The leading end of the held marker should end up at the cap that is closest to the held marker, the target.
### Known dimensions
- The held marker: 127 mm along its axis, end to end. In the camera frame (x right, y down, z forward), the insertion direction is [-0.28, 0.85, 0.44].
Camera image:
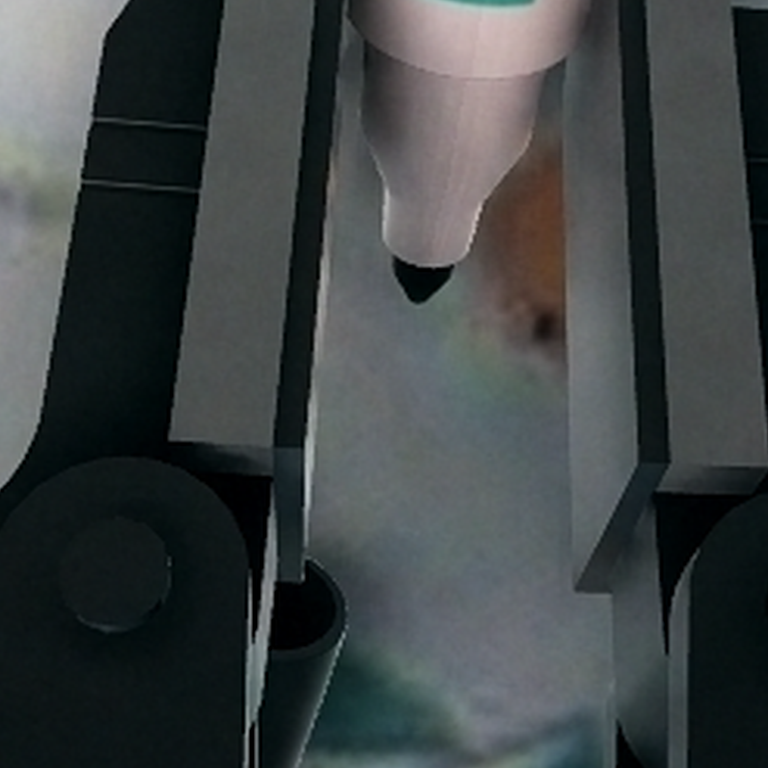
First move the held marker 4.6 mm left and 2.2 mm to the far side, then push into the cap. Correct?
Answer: No. Tilt the held marker's tail end 6.8 degrees right and 15.3 degrees to the far side, pivoting on its leading end. Then make that move, and push it straight in.
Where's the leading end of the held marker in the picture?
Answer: [417, 296]
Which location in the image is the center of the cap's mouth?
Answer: [263, 596]
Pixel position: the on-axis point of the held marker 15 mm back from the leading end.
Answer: [442, 142]
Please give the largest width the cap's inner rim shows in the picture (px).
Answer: 150
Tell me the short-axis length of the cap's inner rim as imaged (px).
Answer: 98
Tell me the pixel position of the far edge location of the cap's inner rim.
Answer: [278, 551]
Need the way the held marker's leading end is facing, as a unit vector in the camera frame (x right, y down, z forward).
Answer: [-0.13, 0.74, 0.66]
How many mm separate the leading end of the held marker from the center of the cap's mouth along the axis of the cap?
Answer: 33.5 mm
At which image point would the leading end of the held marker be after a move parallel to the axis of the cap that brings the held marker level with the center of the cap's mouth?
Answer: [310, 629]
